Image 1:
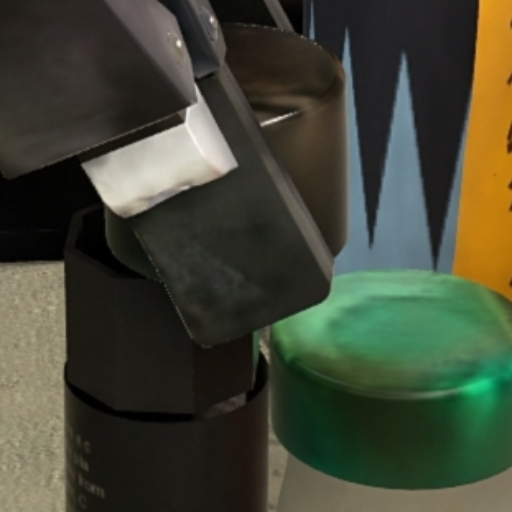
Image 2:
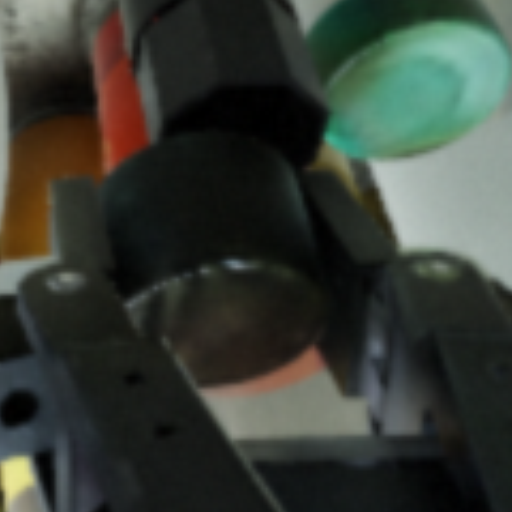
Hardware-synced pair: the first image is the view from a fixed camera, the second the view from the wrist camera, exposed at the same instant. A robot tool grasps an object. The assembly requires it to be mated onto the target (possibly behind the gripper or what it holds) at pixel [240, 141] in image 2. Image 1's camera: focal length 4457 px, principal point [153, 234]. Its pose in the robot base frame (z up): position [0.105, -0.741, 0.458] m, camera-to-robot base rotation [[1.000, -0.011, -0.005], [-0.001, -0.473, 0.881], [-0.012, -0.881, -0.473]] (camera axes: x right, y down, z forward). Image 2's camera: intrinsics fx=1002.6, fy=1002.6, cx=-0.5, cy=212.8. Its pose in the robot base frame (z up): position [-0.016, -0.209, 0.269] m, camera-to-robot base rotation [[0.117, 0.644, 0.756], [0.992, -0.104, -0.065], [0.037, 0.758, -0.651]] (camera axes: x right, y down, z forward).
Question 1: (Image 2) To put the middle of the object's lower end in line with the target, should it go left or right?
Right

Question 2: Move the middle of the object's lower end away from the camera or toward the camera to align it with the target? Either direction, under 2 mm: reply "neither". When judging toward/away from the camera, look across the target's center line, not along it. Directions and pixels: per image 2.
Toward

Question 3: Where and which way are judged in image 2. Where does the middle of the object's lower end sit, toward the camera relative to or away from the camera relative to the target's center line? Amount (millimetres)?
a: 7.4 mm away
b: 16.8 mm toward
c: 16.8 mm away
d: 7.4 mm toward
a

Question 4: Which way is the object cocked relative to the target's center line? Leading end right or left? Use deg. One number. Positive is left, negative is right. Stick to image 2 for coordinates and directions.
+0.2
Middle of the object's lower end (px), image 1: [227, 233]
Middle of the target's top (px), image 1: [162, 234]
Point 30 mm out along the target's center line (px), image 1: [159, 46]
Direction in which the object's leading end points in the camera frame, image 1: [0.03, 0.88, 0.47]
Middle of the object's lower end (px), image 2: [191, 205]
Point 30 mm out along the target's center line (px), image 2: [281, 291]
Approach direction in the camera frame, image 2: [-0.04, -0.76, 0.65]
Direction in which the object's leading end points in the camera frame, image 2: [-0.03, -0.75, 0.67]
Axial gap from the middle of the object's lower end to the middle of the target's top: 4.5 mm
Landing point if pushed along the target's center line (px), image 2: [186, 185]
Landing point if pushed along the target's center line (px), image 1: [227, 261]
